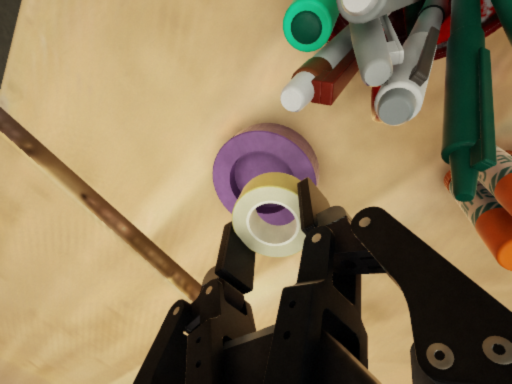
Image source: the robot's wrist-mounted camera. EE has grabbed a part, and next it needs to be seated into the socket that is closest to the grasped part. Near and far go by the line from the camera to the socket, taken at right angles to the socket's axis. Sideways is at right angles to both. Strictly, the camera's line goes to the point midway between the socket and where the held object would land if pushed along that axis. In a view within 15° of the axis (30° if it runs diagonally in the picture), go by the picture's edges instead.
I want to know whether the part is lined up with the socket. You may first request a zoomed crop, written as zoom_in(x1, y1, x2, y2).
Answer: zoom_in(150, 40, 400, 290)
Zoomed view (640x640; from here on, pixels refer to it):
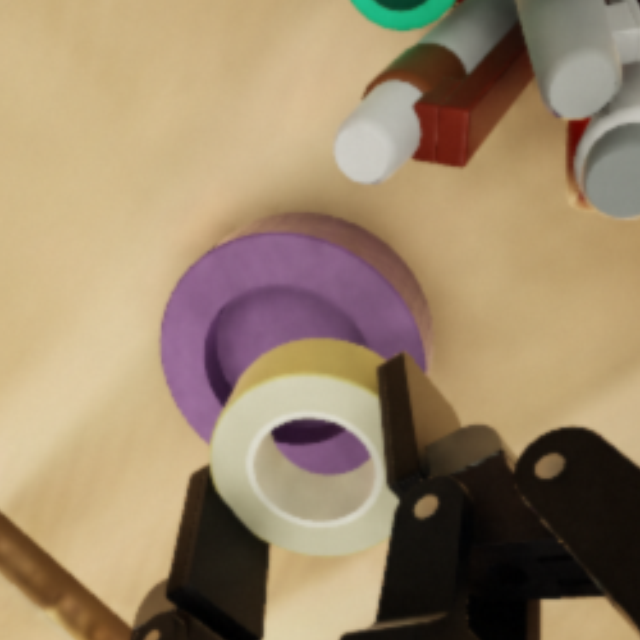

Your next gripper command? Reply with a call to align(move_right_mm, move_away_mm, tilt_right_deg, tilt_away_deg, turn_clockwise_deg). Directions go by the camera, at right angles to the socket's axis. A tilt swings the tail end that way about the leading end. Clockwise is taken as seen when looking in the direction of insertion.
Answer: align(-15.9, 14.7, -5, 2, 0)
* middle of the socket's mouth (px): (286, 368)
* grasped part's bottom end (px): (324, 428)
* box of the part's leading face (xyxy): [229, 337, 424, 508]
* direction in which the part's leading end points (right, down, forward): [0.19, -0.45, 0.87]
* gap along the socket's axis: 41.8 mm
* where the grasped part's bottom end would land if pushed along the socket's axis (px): (357, 355)
